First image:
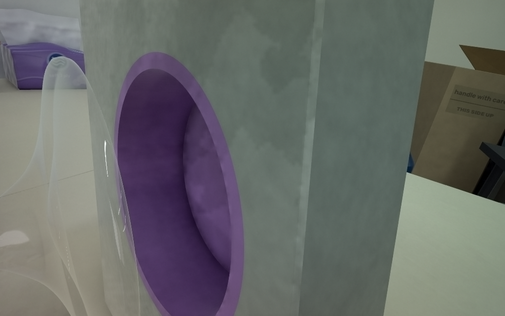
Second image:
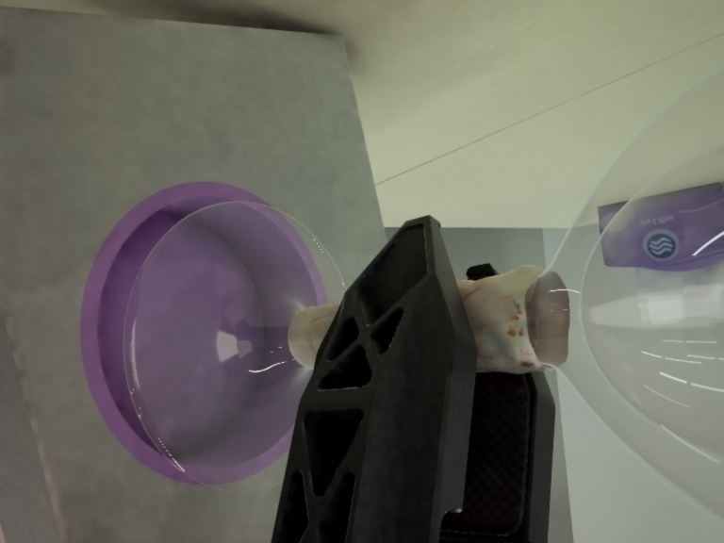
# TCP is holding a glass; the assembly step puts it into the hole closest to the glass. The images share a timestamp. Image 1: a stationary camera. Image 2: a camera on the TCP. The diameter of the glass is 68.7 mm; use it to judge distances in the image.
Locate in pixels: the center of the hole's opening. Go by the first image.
(157, 197)
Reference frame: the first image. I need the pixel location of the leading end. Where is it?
(83, 216)
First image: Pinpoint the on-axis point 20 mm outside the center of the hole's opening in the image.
(80, 214)
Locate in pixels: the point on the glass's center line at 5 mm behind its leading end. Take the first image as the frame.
(57, 222)
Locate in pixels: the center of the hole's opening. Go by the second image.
(225, 329)
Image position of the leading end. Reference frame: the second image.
(254, 343)
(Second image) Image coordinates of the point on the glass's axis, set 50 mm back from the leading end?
(418, 329)
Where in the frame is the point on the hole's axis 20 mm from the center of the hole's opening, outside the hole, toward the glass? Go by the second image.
(274, 324)
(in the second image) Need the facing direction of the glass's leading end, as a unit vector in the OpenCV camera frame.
[-0.74, 0.12, 0.67]
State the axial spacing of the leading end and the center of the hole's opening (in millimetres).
21 mm
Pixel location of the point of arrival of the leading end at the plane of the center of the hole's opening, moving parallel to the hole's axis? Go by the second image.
(203, 346)
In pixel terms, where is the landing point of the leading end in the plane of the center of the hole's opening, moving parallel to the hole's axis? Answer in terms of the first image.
(169, 197)
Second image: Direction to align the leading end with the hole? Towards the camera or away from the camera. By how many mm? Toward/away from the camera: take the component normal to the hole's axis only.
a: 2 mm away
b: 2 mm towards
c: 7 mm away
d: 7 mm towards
c
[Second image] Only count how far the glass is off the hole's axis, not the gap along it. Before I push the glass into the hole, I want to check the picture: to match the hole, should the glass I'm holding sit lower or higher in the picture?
higher
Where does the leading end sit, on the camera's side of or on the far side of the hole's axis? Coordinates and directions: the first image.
camera's side
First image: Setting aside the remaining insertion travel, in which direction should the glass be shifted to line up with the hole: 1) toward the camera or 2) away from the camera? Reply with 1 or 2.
2
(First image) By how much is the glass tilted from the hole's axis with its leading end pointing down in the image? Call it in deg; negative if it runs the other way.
-0.5
